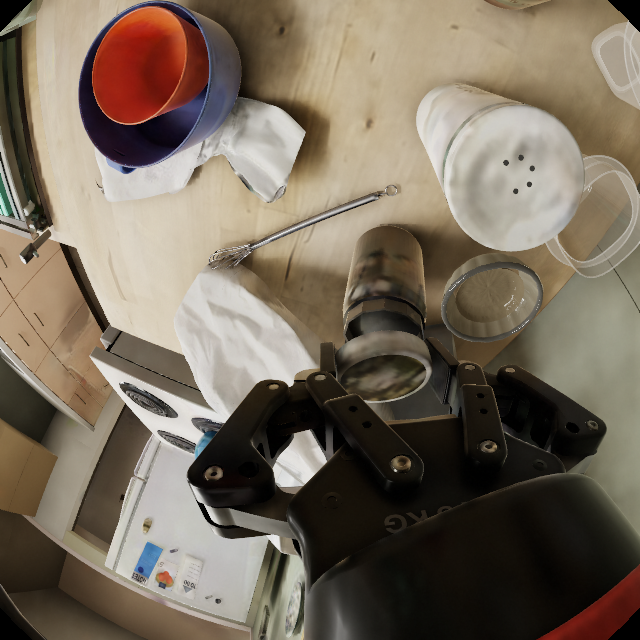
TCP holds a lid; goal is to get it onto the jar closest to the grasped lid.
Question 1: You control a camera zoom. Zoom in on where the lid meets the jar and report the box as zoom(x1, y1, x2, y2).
zoom(320, 290, 460, 430)
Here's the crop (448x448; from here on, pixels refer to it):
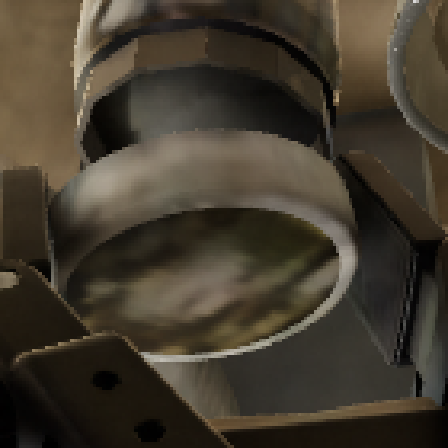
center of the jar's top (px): (202, 151)
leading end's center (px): (195, 230)
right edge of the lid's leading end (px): (348, 218)
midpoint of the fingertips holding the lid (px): (186, 204)
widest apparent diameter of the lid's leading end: 312 px
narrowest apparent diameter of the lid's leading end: 180 px
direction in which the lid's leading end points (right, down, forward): [0.01, -0.73, 0.68]
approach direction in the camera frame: [0.20, -0.73, 0.65]
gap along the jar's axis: 19.4 mm
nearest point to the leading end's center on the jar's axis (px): (194, 237)
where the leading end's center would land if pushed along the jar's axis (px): (202, 144)
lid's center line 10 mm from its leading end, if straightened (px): (190, 280)
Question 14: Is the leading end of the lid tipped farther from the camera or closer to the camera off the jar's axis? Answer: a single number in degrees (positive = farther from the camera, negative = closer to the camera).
0
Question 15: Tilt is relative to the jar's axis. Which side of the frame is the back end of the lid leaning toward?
Right
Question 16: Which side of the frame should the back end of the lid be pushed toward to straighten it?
Left
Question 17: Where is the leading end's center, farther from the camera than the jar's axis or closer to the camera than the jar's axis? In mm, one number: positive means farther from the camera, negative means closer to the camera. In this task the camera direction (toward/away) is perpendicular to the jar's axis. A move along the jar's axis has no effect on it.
-2.0
